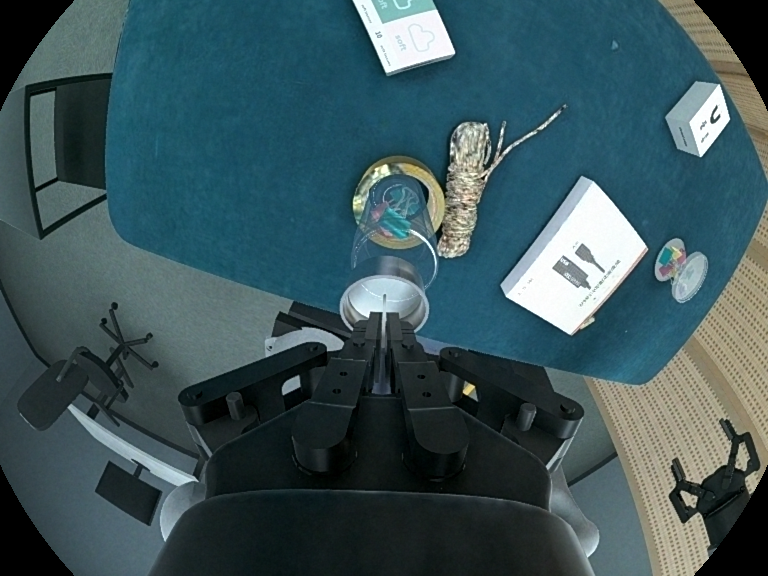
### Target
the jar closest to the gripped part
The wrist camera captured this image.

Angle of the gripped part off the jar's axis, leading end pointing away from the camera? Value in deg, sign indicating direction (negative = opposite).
-4.9
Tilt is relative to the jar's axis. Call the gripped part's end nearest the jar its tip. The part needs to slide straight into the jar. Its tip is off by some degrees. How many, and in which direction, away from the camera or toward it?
4.9 degrees, toward the camera.
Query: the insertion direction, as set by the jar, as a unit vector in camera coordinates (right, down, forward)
[0.04, -0.55, 0.83]
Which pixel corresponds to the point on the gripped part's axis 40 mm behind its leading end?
(383, 336)
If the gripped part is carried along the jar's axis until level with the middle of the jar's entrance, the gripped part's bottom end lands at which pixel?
(386, 267)
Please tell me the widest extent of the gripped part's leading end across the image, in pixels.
76 px
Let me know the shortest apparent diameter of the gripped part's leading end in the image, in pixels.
60 px
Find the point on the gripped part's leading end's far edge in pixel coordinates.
(383, 315)
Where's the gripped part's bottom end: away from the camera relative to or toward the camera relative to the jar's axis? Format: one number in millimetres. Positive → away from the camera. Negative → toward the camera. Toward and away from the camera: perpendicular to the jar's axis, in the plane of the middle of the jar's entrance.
0.4
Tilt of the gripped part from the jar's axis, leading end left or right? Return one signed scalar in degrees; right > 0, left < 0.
-1.2
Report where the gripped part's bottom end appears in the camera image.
(385, 287)
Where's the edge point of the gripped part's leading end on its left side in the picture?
(347, 286)
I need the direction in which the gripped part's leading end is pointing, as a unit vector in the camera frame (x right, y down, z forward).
[0.02, -0.62, 0.78]
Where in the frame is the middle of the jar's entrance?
(394, 267)
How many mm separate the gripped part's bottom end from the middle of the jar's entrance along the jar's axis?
25.9 mm
